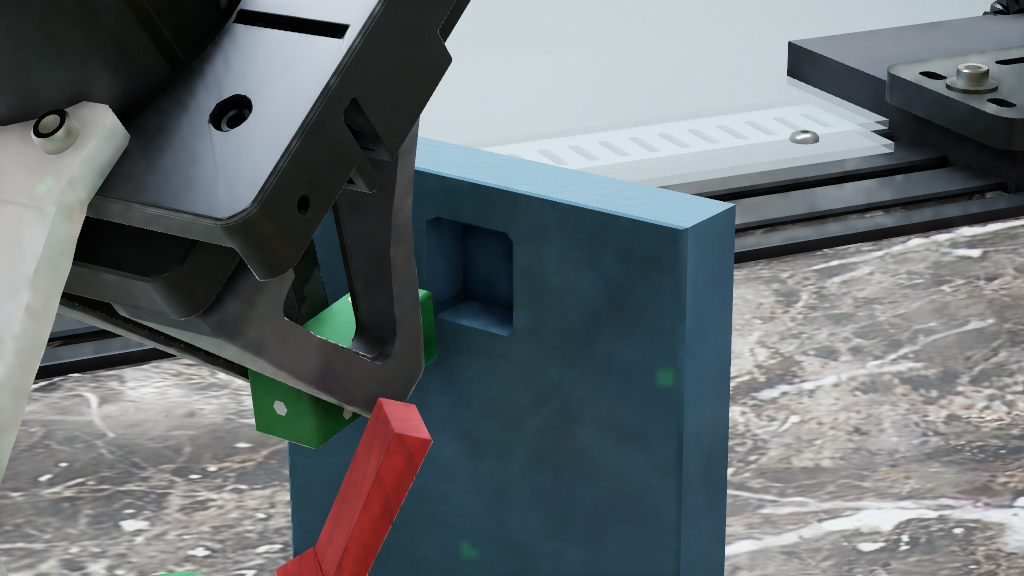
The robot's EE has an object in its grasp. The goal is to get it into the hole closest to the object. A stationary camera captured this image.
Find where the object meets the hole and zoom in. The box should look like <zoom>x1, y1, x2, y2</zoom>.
<zoom>210, 110, 580, 480</zoom>
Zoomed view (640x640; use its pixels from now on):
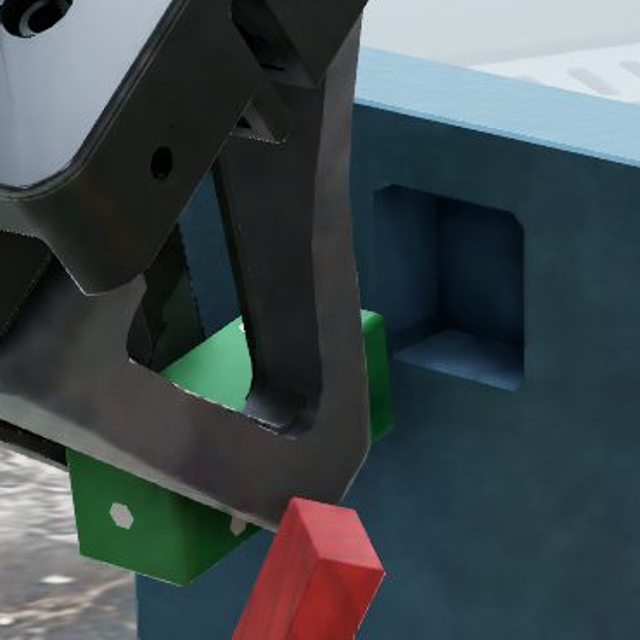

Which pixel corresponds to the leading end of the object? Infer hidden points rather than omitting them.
(338, 356)

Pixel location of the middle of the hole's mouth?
(448, 286)

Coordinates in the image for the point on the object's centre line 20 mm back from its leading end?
(221, 442)

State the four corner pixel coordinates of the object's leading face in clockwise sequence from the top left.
(278, 282), (388, 310), (399, 431), (290, 401)

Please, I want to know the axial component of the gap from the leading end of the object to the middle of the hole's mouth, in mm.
7

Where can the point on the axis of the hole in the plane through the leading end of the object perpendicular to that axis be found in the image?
(404, 306)

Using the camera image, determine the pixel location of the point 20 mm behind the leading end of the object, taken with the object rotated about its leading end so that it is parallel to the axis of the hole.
(210, 416)

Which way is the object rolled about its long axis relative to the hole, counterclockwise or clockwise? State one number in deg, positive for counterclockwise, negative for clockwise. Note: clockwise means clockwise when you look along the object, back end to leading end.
-1.2

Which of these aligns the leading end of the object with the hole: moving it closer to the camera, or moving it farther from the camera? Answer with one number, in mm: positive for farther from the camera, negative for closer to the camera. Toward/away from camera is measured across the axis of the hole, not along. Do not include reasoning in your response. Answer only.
-11

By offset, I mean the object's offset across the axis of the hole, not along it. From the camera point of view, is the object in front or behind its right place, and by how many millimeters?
Behind, 11 mm

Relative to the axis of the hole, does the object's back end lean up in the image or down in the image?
Down

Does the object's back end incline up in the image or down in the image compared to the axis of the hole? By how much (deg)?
8.2 degrees down
